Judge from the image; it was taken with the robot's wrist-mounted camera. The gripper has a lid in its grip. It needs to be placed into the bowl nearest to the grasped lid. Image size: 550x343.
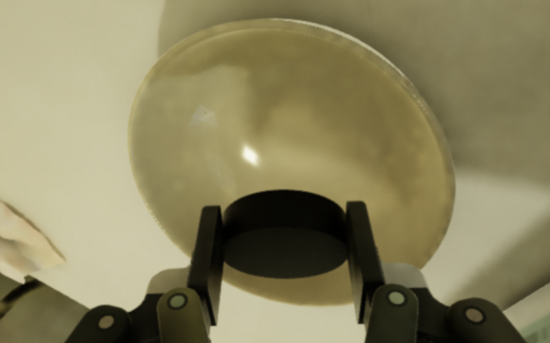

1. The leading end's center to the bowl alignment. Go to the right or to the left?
Left

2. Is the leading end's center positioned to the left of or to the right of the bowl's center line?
Right

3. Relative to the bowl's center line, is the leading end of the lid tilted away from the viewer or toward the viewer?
Toward

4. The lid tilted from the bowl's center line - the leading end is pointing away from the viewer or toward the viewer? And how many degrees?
Toward, 16°

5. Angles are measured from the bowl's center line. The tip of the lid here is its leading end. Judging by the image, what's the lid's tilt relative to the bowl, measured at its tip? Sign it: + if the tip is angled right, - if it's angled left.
-19°

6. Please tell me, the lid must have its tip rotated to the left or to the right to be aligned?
To the right.

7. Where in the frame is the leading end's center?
(283, 221)

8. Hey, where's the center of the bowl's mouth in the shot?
(275, 195)

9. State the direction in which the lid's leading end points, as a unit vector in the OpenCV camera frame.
[0.03, -0.86, 0.51]

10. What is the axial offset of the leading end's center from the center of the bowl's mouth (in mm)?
14 mm

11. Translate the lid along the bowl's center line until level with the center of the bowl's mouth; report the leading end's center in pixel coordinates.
(292, 200)

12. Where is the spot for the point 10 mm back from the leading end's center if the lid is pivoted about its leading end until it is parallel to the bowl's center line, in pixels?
(277, 238)
